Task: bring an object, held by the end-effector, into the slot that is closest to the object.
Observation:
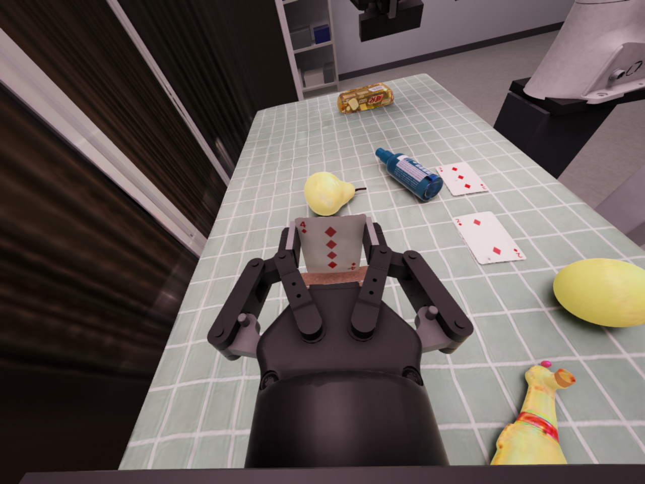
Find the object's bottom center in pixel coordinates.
(333, 272)
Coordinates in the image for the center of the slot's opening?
(335, 284)
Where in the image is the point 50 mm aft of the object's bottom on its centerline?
(331, 244)
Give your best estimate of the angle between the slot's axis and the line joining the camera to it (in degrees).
28°
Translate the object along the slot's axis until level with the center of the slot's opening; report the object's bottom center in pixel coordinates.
(335, 278)
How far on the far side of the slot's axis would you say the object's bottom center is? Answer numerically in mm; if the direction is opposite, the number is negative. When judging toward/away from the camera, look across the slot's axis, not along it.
7.1
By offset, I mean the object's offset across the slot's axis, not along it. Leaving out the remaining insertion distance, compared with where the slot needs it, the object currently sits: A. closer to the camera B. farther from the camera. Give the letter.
B
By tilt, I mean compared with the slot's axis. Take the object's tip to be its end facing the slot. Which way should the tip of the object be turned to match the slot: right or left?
Right
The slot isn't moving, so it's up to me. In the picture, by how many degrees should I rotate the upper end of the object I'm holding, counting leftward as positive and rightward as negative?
6°
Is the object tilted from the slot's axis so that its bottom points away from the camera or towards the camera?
away
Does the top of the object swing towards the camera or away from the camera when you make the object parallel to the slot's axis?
away
